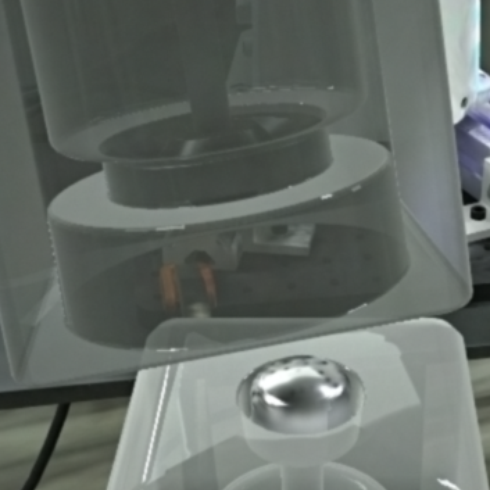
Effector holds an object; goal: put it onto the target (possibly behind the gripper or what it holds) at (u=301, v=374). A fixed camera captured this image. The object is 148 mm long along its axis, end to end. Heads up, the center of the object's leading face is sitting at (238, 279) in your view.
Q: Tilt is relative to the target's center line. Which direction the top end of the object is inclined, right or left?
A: It is inclined to the left.

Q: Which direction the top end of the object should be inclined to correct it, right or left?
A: It should be inclined to the right.

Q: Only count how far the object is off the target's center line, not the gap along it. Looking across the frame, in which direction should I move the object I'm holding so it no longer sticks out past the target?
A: To the right.

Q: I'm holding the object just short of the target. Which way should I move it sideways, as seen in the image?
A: Right.

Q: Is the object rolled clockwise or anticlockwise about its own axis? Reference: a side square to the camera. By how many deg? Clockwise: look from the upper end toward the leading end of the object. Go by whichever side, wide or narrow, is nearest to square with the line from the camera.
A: 0°

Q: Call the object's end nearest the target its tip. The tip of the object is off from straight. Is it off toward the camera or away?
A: toward

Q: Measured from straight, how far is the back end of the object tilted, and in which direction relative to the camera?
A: 12°, away from the camera

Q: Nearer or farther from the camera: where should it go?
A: farther

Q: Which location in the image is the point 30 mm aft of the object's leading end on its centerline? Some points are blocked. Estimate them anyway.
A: (197, 28)

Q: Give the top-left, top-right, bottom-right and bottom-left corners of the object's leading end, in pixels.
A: (56, 255), (394, 197), (481, 310), (9, 398)

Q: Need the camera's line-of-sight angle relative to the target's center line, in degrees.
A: 54°

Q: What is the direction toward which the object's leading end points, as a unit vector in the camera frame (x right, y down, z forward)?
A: [0.13, 0.96, 0.23]

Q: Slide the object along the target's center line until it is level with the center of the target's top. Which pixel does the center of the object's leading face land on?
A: (242, 388)

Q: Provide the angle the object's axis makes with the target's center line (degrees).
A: 14°
